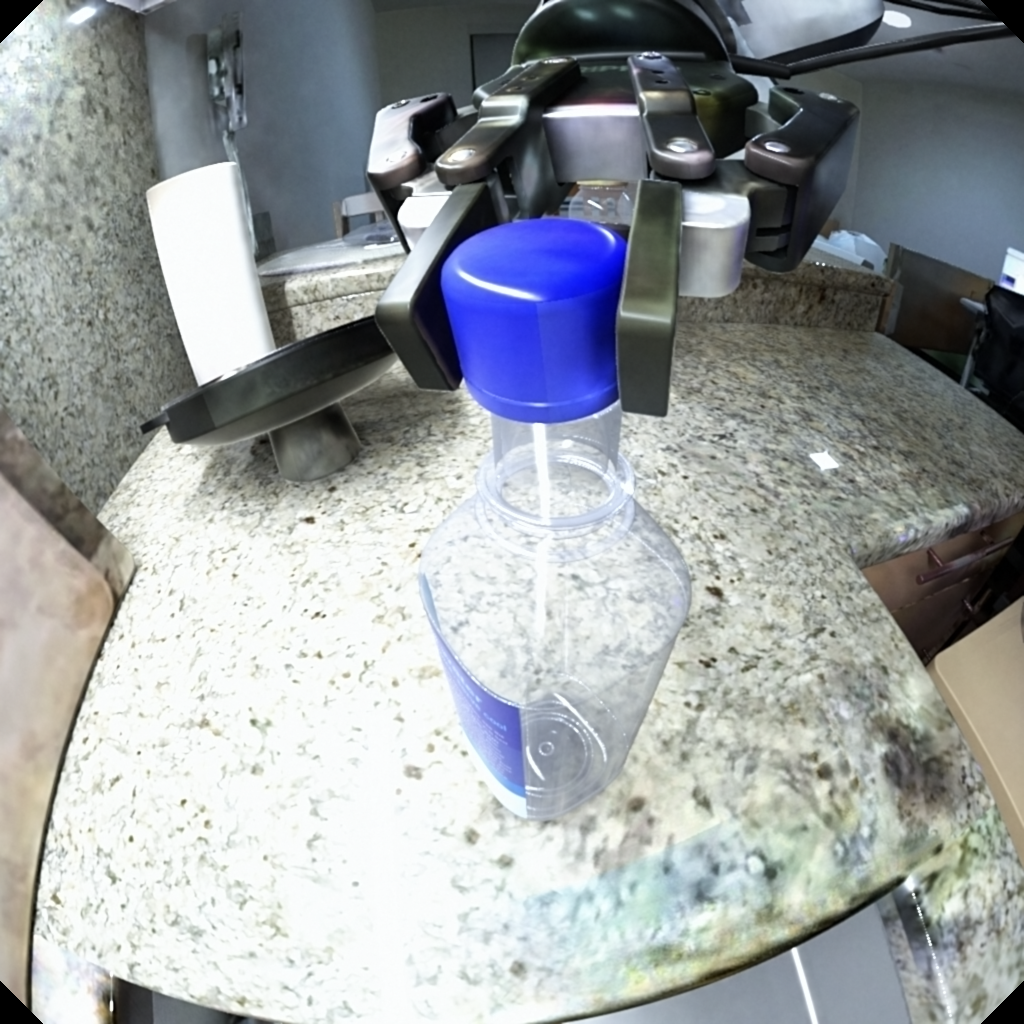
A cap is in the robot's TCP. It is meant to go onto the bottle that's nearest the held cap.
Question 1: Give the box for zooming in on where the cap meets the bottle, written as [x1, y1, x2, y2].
[360, 180, 700, 520]
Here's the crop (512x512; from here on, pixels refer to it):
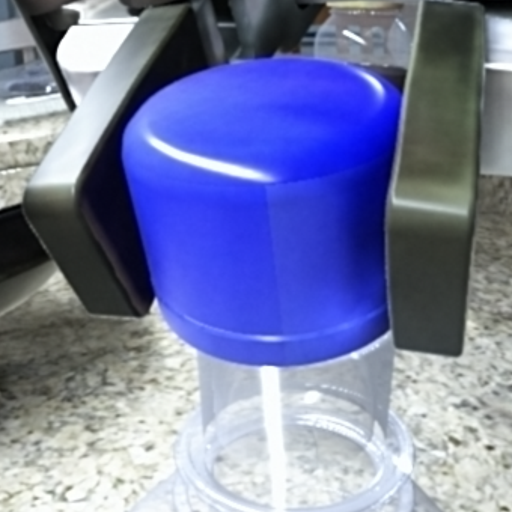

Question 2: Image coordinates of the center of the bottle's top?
(295, 318)

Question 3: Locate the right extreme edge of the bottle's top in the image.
(397, 320)

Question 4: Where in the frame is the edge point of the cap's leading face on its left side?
(159, 287)

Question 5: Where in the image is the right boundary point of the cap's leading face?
(415, 273)

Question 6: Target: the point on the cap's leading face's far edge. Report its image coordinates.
(283, 209)

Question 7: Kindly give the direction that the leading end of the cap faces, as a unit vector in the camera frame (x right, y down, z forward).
[0.14, 0.57, 0.81]

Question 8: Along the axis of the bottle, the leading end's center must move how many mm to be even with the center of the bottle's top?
6.0 mm

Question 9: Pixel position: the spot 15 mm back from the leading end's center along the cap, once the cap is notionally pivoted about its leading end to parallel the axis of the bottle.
(284, 156)

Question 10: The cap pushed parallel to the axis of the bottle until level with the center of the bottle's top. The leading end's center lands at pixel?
(286, 323)

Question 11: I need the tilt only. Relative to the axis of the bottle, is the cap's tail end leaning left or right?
left

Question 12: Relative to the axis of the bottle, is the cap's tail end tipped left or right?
left

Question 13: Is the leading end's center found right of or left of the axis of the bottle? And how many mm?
left, 1.2 mm

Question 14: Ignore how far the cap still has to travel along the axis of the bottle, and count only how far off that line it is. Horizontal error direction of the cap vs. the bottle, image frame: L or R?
L

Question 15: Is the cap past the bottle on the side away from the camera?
No

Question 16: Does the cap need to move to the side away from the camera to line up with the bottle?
Yes

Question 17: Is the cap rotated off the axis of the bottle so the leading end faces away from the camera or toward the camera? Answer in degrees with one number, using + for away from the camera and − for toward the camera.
15

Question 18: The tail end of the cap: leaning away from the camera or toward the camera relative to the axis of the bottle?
toward
